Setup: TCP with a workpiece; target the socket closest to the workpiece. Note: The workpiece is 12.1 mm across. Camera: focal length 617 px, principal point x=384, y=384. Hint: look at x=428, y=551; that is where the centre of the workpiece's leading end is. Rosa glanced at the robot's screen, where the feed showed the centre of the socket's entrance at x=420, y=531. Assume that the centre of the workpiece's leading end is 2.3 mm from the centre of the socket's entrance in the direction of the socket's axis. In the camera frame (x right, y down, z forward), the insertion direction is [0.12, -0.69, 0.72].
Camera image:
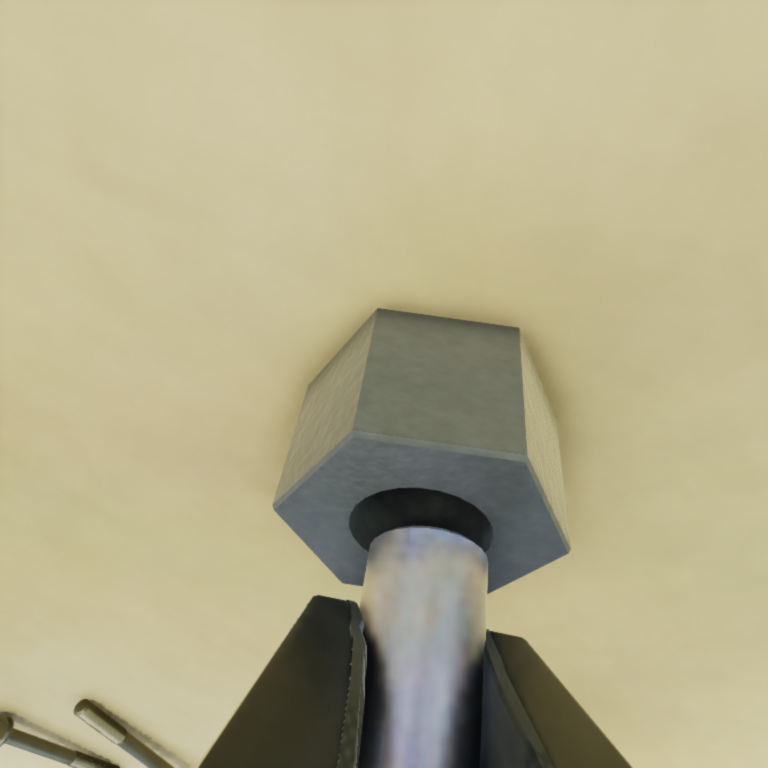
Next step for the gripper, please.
Swing the workpiece's rear end 4° closer to the camera, pivoting on its leading end. Then guide it straight in.

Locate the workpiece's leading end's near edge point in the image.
x=431, y=522

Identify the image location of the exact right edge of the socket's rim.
x=493, y=539

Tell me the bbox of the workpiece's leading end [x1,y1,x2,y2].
[370, 521, 488, 578]

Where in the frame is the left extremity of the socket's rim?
x=348, y=524

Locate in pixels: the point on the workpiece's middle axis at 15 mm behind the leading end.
x=412, y=711

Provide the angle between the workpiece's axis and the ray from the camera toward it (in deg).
63°

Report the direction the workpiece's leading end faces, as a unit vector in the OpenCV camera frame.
[0.14, -0.74, 0.66]

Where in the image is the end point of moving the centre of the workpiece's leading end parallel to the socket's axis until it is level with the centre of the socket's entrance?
x=429, y=532

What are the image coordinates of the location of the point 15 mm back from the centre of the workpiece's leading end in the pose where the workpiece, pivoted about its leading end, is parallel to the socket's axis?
x=417, y=707
